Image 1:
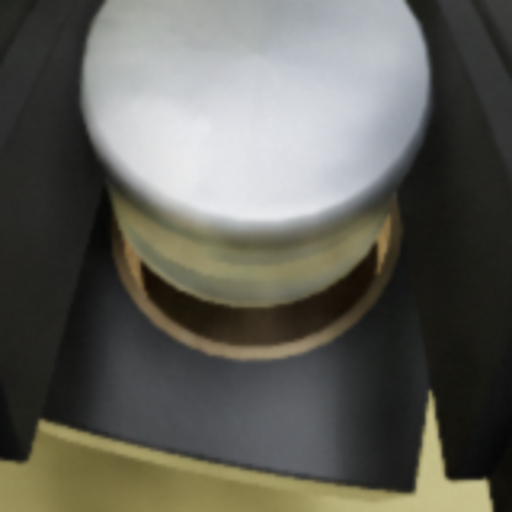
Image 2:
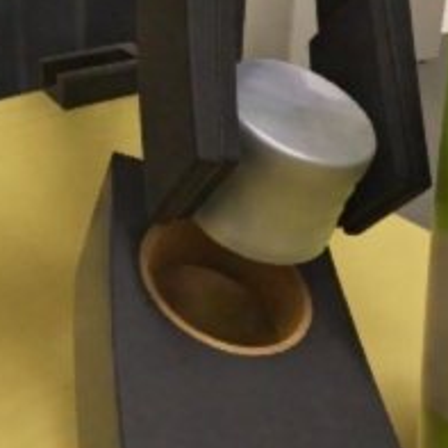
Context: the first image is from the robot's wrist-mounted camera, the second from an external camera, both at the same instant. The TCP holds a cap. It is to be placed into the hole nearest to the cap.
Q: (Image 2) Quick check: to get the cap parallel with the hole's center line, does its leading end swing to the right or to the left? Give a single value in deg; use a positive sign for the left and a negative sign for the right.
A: 3

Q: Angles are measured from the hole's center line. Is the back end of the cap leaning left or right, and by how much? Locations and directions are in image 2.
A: Left, 3°

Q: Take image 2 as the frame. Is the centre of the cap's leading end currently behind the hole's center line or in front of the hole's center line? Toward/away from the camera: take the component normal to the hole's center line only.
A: behind

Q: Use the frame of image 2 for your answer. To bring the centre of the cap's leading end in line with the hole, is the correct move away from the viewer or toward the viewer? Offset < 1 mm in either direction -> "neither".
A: toward
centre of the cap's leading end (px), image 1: [251, 175]
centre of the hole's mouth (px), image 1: [255, 217]
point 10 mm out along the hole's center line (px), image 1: [252, 183]
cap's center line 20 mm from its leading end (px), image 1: [256, 71]
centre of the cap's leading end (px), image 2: [255, 209]
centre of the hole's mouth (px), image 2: [228, 278]
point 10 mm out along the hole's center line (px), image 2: [246, 240]
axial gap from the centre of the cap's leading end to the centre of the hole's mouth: 15.8 mm
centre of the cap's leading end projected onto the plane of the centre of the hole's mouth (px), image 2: [225, 272]
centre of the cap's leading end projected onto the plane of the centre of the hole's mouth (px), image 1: [256, 230]
